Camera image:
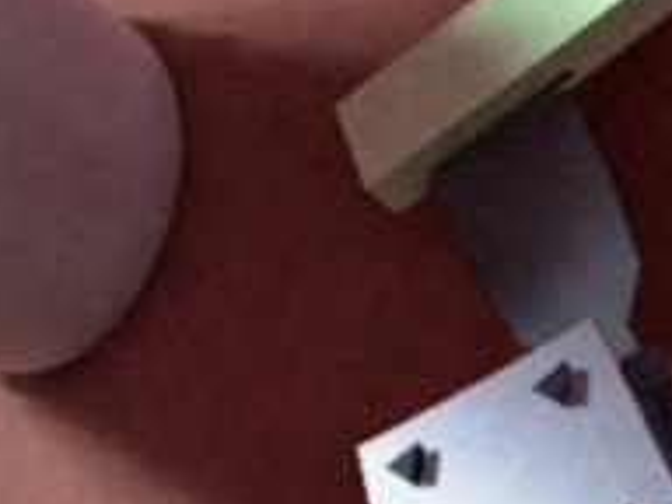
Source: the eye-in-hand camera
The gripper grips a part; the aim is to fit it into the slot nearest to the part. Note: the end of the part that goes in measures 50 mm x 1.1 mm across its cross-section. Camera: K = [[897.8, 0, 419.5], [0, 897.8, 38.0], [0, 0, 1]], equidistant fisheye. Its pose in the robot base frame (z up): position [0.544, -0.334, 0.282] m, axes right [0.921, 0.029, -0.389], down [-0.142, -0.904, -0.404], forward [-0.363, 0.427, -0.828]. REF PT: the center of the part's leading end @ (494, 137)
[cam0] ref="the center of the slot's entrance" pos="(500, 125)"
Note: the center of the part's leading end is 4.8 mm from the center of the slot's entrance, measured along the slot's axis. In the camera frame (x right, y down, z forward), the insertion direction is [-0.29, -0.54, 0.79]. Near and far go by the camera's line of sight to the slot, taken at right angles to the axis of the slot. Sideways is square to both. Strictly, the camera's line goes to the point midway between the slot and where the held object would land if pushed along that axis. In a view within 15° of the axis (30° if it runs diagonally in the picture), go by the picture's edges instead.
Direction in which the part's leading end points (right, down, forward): [-0.23, -0.49, 0.84]
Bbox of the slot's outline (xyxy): [423, 66, 576, 181]
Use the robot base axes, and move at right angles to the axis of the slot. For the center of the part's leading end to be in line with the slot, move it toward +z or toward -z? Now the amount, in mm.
-z, 2 mm
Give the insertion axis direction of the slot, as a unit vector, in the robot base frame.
[-0.48, 0.82, -0.32]
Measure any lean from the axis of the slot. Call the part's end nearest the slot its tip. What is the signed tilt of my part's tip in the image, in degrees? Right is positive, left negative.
1.6°
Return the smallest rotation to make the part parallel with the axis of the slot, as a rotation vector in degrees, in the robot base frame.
[5, 3, 1]
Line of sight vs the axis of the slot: 45.1°
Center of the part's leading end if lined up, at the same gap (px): (506, 135)
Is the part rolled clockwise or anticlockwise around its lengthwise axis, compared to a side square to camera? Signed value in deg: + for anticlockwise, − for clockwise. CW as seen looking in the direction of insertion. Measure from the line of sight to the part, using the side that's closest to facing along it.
9.9
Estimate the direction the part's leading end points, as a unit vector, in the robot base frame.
[-0.45, 0.79, -0.41]
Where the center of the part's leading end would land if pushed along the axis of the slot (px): (489, 127)
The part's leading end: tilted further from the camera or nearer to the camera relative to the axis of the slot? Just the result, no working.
Further
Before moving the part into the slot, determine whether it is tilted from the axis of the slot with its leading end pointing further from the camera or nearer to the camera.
Further
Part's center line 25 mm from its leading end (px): (522, 191)
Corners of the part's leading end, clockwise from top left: (425, 183), (563, 87), (565, 89), (427, 185)
